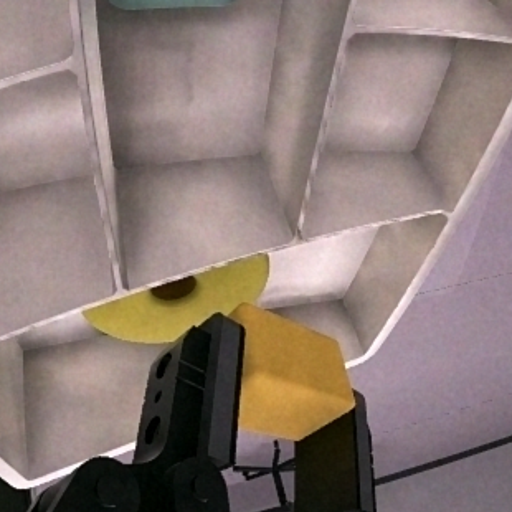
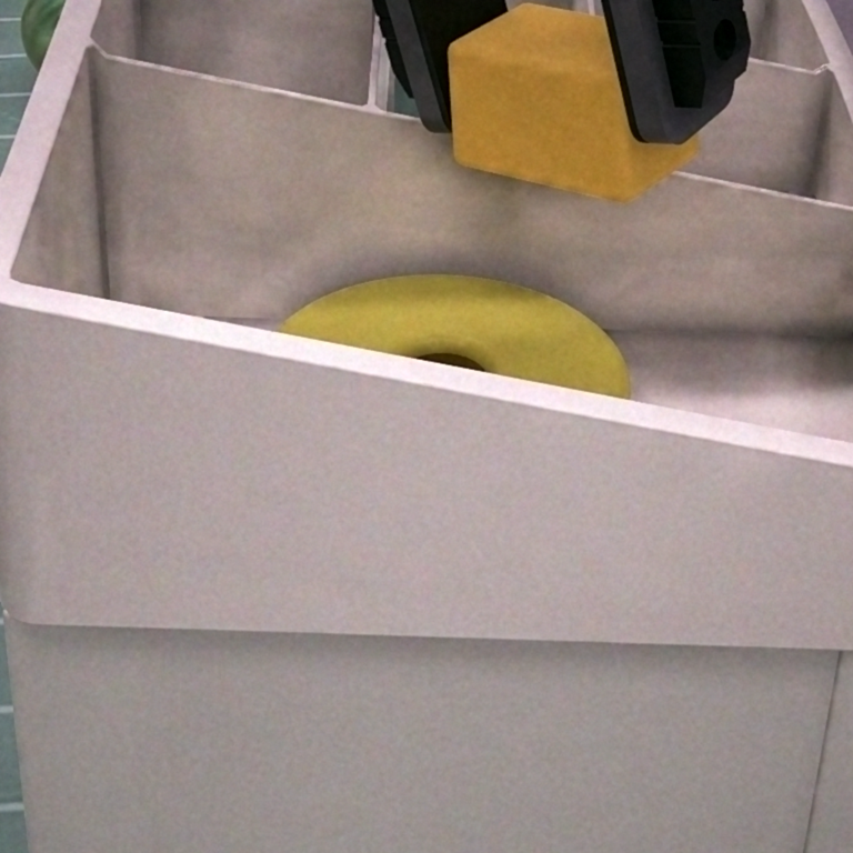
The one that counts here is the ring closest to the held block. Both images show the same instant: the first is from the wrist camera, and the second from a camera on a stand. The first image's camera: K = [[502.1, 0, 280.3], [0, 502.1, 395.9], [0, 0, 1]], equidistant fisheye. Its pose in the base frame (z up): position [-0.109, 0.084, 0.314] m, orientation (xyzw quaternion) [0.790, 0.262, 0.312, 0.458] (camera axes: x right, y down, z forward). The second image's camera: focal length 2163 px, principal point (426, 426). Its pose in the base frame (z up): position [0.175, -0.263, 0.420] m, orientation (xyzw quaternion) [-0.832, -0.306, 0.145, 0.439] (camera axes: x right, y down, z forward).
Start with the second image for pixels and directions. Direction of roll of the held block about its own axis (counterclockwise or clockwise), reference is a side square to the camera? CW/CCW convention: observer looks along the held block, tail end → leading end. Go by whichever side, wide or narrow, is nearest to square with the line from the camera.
Clockwise
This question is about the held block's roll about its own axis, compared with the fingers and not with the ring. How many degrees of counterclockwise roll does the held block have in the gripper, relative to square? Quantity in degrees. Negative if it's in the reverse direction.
1.8
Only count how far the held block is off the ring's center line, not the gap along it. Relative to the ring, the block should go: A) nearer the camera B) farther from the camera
A
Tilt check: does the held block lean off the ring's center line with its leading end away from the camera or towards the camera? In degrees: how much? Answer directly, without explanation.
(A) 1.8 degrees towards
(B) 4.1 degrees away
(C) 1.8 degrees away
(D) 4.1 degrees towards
D
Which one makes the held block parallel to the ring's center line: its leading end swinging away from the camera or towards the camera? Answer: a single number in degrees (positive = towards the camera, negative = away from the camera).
-4.1
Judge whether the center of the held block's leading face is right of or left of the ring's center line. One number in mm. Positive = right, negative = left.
21
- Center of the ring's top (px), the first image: (174, 291)
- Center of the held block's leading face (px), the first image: (266, 342)
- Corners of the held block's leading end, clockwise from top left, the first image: (188, 348), (242, 297), (340, 338), (284, 378)
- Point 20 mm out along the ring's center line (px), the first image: (184, 343)
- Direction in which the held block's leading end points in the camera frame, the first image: [-0.17, -0.87, 0.47]
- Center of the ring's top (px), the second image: (444, 365)
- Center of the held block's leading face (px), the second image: (576, 161)
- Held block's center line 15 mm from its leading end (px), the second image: (573, 79)
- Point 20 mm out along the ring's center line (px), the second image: (448, 266)
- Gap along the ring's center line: 33 mm
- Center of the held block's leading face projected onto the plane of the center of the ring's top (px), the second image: (563, 324)
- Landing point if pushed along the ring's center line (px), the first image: (241, 254)
